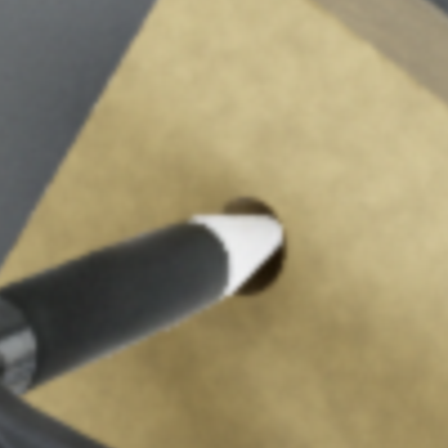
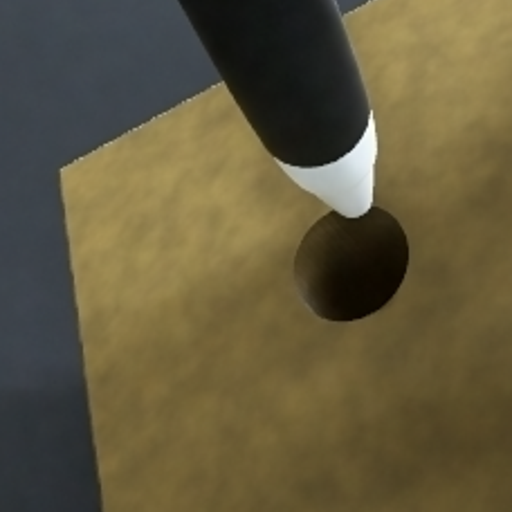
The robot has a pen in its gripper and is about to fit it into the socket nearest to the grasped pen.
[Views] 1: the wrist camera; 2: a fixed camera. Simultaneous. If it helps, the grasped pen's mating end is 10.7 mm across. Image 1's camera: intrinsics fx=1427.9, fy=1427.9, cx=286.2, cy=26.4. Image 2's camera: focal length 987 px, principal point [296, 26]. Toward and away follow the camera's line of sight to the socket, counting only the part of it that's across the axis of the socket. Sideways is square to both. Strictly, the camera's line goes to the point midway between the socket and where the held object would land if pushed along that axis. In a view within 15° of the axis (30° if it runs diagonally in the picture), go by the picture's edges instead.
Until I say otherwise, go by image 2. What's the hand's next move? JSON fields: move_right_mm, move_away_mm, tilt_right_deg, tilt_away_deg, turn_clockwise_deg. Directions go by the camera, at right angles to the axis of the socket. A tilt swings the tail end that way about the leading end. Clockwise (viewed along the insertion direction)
{"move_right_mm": -4.4, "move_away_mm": -3.6, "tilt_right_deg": -6, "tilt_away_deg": 9, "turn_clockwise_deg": 0}
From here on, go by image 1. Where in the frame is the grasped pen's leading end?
[269, 231]
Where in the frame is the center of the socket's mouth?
[244, 245]
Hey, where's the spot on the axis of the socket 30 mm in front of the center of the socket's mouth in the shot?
[97, 254]
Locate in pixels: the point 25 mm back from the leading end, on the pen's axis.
[162, 276]
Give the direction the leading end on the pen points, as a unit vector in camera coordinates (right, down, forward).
[0.48, -0.08, 0.87]
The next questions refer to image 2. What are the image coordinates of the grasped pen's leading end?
[353, 201]
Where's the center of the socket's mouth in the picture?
[349, 260]
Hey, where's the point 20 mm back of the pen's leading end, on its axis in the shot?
[309, 107]
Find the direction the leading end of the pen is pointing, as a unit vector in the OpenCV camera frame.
[0.24, 0.56, 0.79]
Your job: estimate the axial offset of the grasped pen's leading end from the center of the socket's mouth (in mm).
2.2
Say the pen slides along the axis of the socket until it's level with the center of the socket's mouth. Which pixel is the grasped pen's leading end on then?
[361, 210]
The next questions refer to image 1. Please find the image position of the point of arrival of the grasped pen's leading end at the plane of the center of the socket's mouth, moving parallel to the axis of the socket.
[278, 231]
